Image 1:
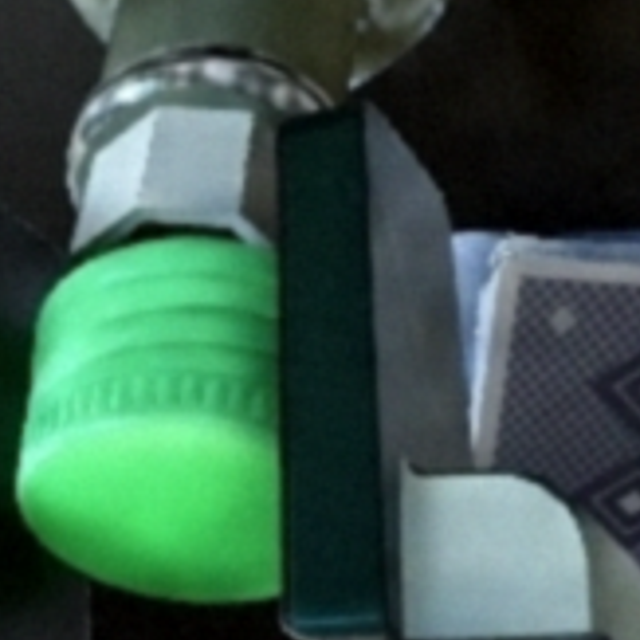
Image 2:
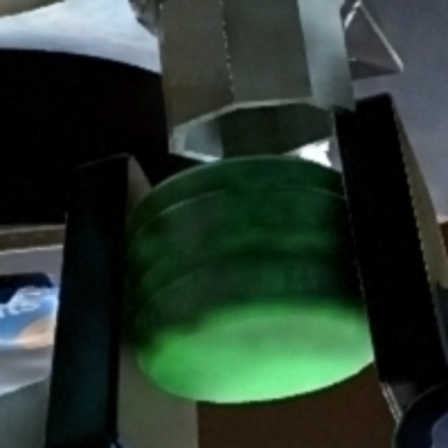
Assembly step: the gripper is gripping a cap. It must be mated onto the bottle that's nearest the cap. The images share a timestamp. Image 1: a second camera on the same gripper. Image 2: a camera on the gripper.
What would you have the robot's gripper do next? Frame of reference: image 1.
Tilt the cap's back end 3° to the left and 12° nearer to the camera, pivoting on its leading end. Move the cap 2.0 mm to the left and 3.9 mm further from the camera. Then slide it straight on.
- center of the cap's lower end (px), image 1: (207,330)
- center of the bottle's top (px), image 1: (185,303)
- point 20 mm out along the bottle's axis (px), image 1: (154,481)
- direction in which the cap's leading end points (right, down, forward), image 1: [0.12, -0.76, 0.64]
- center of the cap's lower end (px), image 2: (244,208)
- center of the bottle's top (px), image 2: (262,132)
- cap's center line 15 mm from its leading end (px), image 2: (261,341)
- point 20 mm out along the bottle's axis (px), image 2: (288,319)
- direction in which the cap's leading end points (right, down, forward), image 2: [-0.12, -0.83, 0.54]
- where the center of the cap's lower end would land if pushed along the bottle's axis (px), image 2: (236,145)
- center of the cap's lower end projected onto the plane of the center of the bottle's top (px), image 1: (216,271)
